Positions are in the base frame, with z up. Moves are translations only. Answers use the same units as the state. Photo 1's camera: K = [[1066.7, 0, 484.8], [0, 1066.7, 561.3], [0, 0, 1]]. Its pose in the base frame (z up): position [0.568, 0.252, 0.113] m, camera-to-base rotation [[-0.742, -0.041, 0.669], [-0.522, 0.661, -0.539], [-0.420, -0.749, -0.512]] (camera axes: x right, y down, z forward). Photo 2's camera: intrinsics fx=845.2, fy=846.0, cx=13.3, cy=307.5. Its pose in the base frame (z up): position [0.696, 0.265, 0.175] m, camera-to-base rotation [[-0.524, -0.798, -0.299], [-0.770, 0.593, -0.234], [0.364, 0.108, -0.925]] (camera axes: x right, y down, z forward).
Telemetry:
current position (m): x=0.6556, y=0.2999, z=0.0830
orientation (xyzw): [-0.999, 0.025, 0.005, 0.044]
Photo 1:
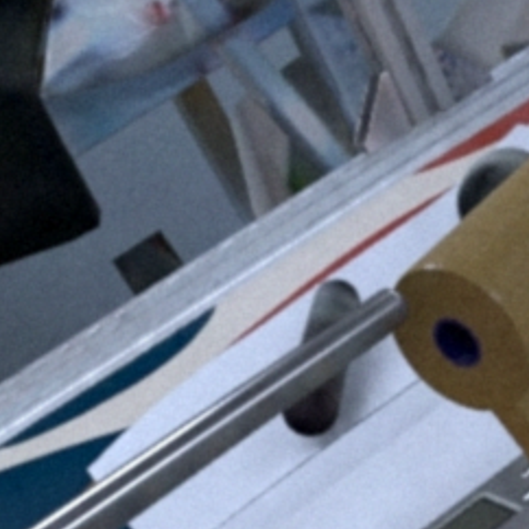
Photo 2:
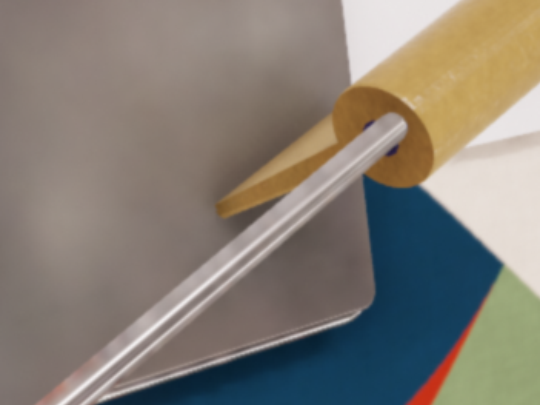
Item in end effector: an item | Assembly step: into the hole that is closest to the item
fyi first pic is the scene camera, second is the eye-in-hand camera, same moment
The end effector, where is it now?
x=0.6556, y=0.2999, z=0.0830

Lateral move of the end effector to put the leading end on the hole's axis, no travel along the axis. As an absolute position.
x=0.6524, y=0.2999, z=0.0764
